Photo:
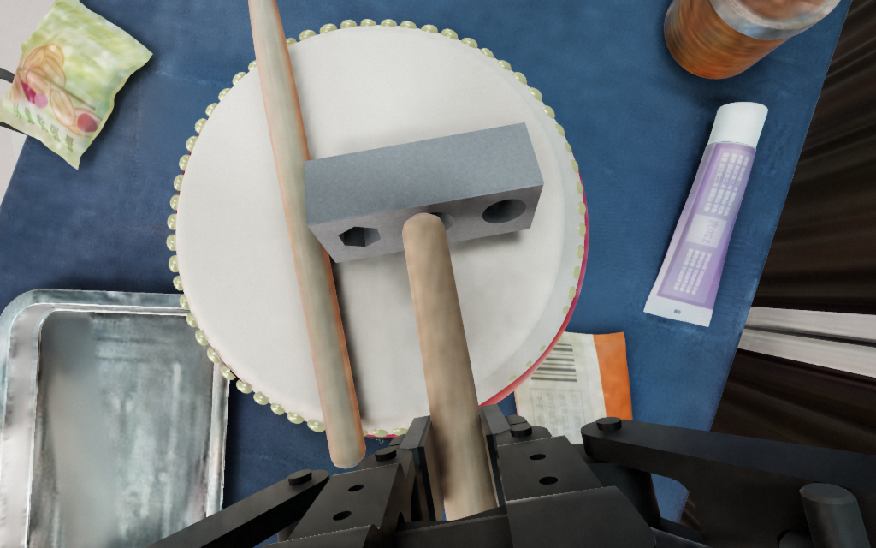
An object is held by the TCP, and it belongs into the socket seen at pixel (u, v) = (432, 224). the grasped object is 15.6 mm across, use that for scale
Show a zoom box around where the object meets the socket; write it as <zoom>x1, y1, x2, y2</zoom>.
<zoom>300, 140, 520, 360</zoom>
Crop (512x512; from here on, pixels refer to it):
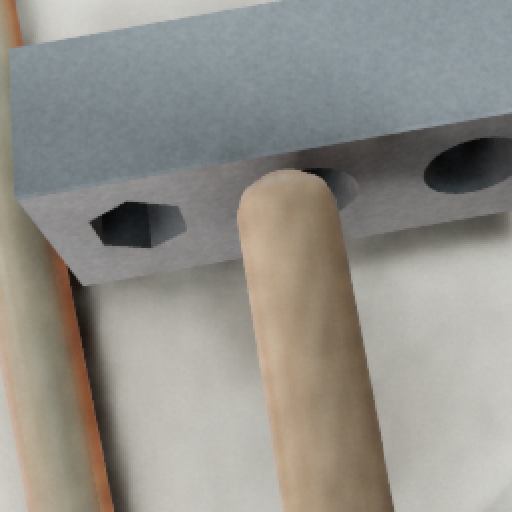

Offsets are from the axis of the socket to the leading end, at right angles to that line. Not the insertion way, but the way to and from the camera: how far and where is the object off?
12 mm too close to the camera

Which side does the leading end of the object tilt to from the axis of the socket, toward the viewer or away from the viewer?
toward

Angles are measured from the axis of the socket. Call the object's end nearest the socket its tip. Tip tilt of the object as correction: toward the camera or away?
As correction, the tip should be tilted 6° away from the camera.

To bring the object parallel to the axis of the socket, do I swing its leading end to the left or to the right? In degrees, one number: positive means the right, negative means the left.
0

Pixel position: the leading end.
(281, 180)

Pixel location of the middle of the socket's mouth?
(307, 196)

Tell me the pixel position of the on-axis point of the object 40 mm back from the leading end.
(325, 431)

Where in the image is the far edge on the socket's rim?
(310, 220)

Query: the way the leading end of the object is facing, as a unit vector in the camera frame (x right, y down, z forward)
[-0.17, -0.94, 0.29]

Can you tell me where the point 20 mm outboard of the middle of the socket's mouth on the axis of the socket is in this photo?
(326, 303)

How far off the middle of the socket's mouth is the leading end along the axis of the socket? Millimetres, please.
3 mm

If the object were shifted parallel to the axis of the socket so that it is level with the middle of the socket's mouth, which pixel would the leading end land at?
(279, 163)

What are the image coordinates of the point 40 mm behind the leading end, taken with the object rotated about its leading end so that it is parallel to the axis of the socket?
(322, 426)
